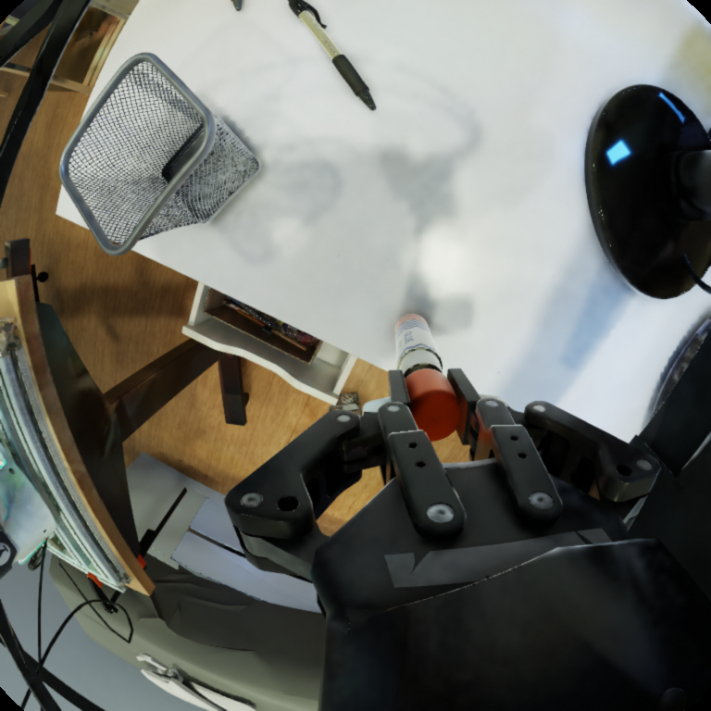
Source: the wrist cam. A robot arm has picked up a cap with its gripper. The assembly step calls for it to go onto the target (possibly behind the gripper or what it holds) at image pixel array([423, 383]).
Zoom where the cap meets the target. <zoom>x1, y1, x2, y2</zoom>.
<zoom>360, 350, 460, 450</zoom>
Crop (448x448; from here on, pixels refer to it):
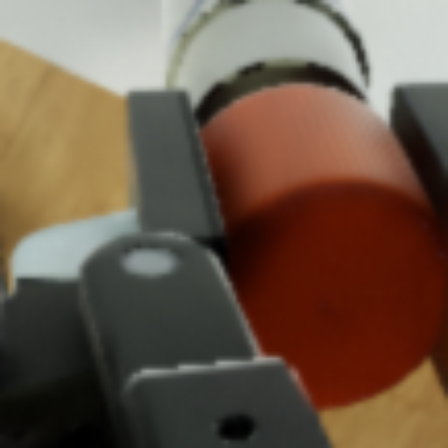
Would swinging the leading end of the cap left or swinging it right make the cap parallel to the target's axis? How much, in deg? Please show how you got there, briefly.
Leading end at (290, 194)
20 mm back along its center line: (323, 283)
If it were straight, that would be at (308, 286)
The difference has a component of 15.3 px right
At about 9.87 px/mm, that's 15.3 / 9.87 = 1.6 mm
Its tail end leans asin(1.6 / 20) = 5° that way, so its leading end points left
=> Right, 5°
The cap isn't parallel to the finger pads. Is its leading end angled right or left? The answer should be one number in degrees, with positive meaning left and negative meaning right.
1
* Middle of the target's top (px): (281, 151)
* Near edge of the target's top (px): (263, 60)
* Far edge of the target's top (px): (298, 236)
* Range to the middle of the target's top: 17.7 cm
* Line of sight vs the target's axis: 27°
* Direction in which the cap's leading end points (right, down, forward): [0.02, -0.34, 0.94]
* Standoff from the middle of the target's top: 8.2 mm
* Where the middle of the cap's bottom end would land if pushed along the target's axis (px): (284, 162)
